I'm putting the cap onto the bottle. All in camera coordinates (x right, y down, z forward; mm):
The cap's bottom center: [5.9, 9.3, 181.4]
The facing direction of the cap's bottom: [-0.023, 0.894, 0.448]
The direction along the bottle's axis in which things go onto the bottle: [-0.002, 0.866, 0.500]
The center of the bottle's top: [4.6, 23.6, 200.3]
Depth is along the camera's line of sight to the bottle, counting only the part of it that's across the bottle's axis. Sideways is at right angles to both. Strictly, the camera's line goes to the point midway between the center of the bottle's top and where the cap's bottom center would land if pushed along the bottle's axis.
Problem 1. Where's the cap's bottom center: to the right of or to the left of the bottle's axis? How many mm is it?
1.6 mm right
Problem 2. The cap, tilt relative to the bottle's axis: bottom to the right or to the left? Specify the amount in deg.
1° left
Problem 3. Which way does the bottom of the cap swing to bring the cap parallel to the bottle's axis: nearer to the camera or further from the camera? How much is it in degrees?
3° further
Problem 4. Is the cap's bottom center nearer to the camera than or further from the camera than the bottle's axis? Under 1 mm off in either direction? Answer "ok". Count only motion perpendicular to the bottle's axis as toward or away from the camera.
nearer
